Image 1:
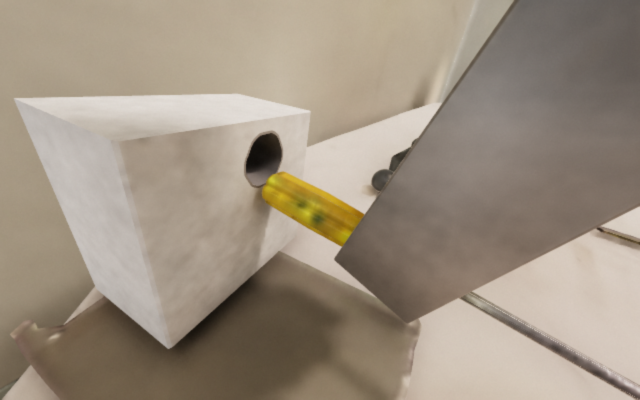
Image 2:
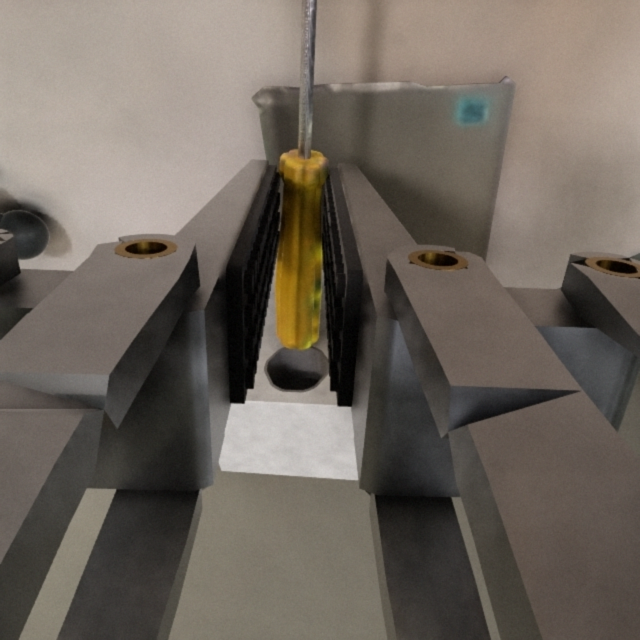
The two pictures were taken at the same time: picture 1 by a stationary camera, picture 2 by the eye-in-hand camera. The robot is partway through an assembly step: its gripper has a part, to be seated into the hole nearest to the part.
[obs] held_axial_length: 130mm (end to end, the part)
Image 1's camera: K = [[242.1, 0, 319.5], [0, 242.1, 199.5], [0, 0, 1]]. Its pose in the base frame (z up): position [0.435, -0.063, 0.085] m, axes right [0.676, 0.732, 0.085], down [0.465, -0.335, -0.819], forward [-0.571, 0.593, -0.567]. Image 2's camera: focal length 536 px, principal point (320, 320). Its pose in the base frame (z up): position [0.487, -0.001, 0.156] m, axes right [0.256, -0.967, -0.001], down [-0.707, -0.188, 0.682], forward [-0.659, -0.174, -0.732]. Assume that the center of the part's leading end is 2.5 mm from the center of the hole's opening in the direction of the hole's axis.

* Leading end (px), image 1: (272, 186)
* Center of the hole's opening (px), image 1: (265, 161)
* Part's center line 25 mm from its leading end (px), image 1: (332, 220)
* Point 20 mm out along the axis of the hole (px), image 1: (319, 179)
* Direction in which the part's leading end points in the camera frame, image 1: [-0.81, -0.43, 0.40]
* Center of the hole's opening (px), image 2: (297, 366)
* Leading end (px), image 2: (297, 339)
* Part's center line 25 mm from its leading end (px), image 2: (299, 271)
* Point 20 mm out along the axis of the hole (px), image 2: (289, 316)
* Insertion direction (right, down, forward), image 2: [0.07, 0.73, 0.68]
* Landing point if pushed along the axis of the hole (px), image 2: (298, 345)
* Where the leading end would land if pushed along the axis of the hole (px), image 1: (266, 184)
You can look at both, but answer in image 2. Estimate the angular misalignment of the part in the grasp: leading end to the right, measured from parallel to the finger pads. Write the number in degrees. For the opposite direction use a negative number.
0
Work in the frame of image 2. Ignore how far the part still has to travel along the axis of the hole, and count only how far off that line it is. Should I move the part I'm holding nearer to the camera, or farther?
I should move it nearer.
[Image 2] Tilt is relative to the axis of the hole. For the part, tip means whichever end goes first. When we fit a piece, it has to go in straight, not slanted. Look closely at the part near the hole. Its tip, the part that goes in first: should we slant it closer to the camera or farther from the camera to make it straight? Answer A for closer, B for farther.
B
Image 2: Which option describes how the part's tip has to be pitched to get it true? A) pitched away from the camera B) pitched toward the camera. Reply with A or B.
A
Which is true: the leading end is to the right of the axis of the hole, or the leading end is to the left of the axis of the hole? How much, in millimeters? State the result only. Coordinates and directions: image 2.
1.2 mm right
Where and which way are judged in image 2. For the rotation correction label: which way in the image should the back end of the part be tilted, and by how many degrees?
Left, 7°
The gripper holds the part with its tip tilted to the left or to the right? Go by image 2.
The tip is tilted to the left.
